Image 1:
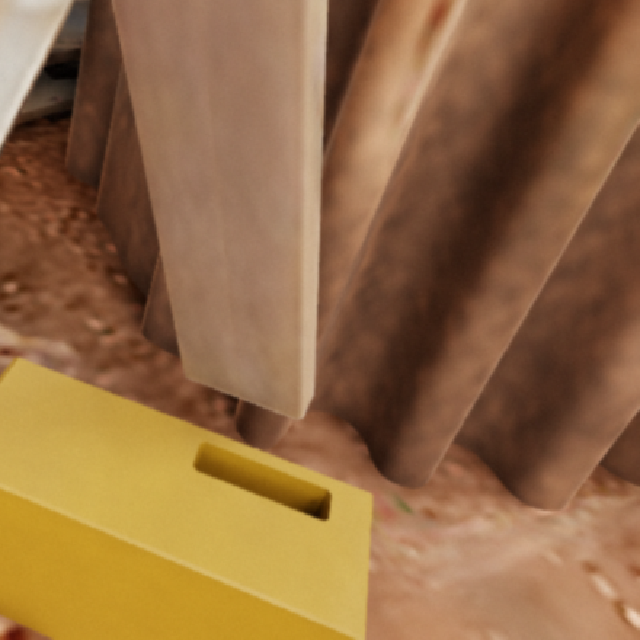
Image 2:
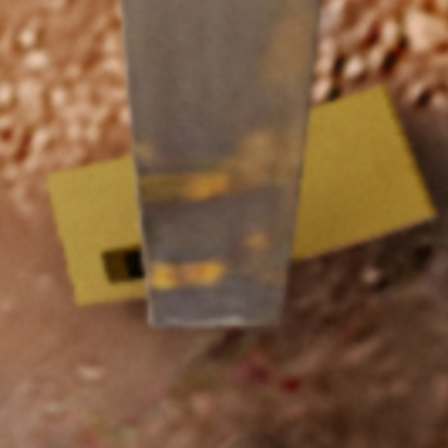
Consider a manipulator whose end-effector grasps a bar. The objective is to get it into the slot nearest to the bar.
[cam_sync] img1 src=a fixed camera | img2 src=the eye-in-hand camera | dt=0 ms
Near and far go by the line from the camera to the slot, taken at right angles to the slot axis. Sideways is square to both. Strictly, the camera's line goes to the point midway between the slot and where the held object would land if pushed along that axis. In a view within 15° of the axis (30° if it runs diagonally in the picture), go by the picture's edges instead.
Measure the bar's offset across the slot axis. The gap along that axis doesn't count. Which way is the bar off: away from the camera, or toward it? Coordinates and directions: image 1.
away

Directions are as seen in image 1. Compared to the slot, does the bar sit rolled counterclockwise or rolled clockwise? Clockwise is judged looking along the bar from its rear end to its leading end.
clockwise

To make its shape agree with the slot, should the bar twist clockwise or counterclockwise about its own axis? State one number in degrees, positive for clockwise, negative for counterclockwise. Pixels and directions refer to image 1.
-12

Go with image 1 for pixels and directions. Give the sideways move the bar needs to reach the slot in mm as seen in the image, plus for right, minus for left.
+8.0 mm

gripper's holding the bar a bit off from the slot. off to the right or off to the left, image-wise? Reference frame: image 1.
to the left

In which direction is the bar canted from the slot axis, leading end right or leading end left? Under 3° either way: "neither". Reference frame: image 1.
right

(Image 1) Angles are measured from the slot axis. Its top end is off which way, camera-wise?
Toward the camera.
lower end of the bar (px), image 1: (247, 383)
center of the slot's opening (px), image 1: (262, 480)
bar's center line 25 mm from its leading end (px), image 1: (239, 287)
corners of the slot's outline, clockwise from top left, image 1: (201, 440), (332, 491), (328, 523), (191, 468)
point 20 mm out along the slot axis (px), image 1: (305, 386)
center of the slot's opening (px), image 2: (164, 256)
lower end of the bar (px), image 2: (215, 311)
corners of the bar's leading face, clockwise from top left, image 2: (150, 296), (280, 293), (282, 323), (149, 326)
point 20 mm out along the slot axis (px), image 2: (138, 255)
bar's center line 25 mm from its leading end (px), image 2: (216, 256)
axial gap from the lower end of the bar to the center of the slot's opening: 7.2 mm
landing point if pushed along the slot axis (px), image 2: (223, 309)
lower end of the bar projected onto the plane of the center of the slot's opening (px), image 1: (234, 414)
